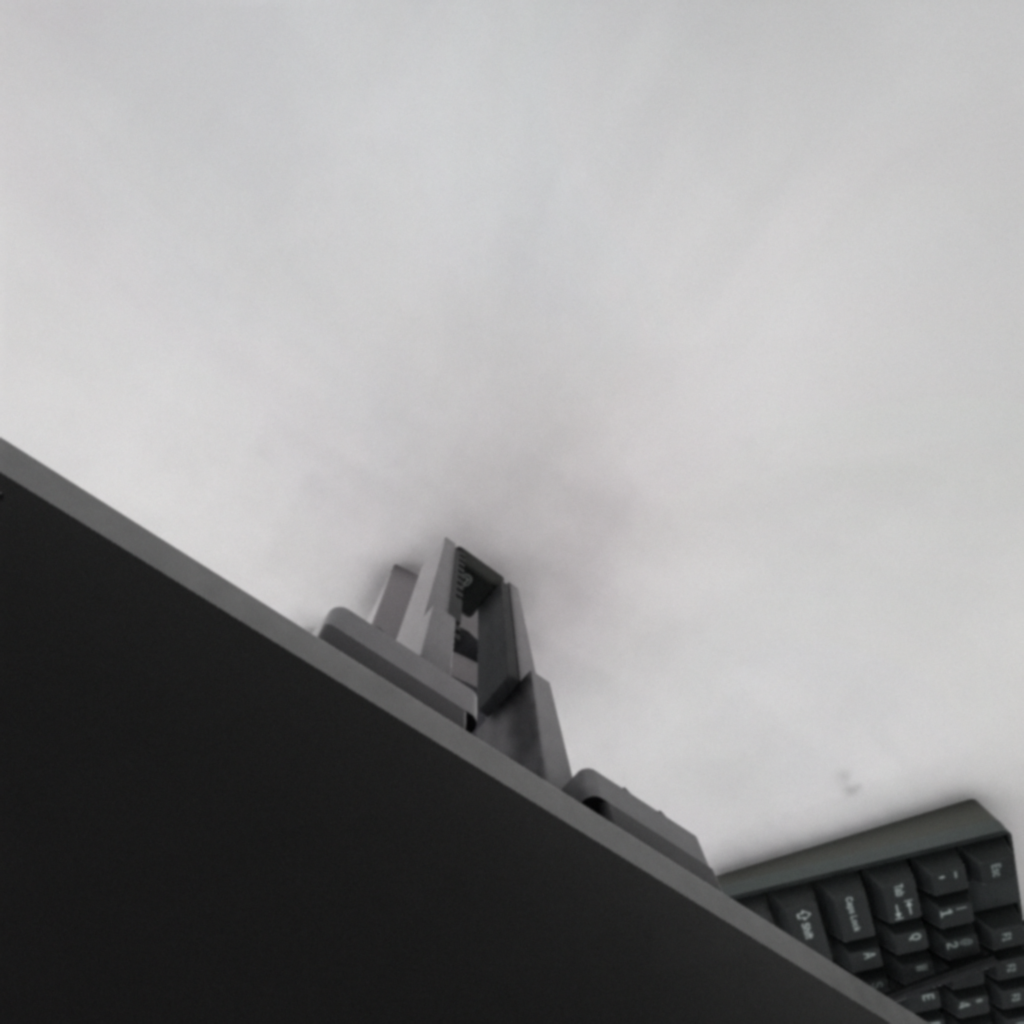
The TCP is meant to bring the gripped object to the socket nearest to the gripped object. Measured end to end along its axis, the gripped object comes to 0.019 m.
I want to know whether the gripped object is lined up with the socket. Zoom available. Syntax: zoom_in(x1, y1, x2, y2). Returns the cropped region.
zoom_in(320, 520, 570, 770)
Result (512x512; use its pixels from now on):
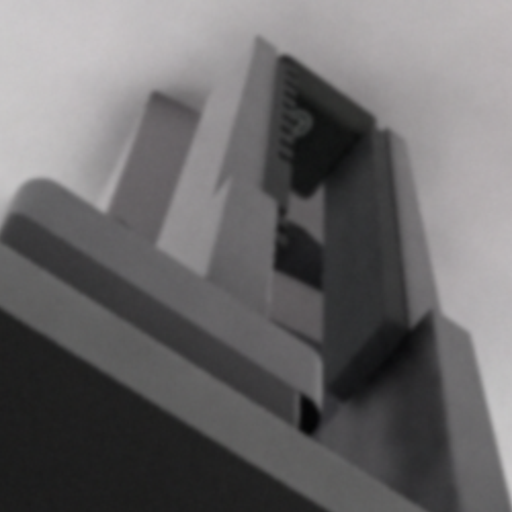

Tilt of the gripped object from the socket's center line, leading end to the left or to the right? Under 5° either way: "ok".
Left

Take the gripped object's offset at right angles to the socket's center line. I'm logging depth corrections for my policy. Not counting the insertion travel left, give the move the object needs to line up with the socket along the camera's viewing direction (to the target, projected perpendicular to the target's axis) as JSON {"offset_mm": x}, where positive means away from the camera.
{"offset_mm": 7.8}

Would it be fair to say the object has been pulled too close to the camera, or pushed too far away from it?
pulled

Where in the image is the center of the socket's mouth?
(283, 244)

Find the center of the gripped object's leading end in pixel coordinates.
(257, 174)

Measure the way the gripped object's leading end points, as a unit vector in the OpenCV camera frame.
[-0.63, 0.73, 0.28]

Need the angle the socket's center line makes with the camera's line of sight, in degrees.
63

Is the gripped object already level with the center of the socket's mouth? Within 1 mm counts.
No

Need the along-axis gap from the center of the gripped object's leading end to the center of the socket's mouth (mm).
11.9

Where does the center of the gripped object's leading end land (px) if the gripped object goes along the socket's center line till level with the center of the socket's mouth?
(221, 235)

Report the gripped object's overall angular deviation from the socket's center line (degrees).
10
